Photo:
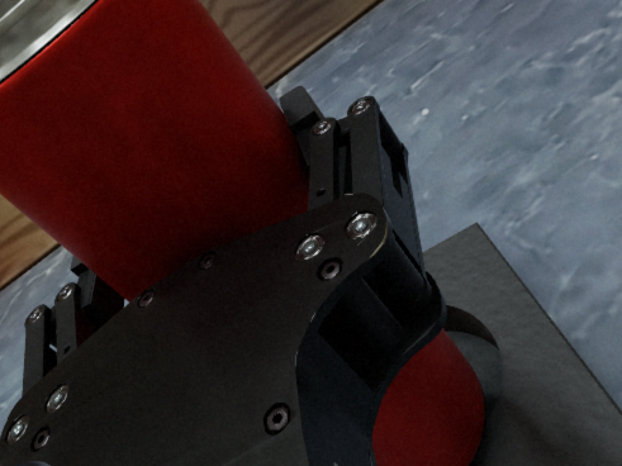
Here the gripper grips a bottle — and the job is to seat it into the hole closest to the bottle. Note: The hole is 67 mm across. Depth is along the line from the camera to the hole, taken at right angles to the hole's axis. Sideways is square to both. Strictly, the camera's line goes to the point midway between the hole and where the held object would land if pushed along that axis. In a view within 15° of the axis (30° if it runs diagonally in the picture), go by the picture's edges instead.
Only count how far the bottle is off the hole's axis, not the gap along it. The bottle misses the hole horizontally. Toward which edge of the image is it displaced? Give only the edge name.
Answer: left

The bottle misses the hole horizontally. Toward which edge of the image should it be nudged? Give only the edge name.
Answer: right

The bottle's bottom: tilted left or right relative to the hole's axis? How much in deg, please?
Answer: Right, 1 degree

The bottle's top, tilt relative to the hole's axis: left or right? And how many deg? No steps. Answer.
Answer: Left, 1 degree

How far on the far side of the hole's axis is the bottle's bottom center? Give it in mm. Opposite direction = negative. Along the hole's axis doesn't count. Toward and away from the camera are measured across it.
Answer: -11.3

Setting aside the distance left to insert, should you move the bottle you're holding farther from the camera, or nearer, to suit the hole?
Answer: Farther

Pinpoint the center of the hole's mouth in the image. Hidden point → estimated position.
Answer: (418, 373)

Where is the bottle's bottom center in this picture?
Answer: (402, 415)

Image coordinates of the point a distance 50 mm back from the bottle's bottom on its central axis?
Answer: (340, 349)

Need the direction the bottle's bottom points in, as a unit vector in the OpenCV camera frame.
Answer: [0.55, 0.67, 0.49]

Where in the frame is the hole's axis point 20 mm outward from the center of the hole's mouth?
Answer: (398, 347)

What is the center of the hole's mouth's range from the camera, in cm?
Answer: 26.2 cm

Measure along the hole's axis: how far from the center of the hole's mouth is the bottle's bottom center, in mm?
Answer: 3.0 mm

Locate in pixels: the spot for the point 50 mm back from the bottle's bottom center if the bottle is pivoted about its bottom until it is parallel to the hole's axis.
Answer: (342, 347)

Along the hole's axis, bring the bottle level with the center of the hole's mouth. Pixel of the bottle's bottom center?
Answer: (405, 419)
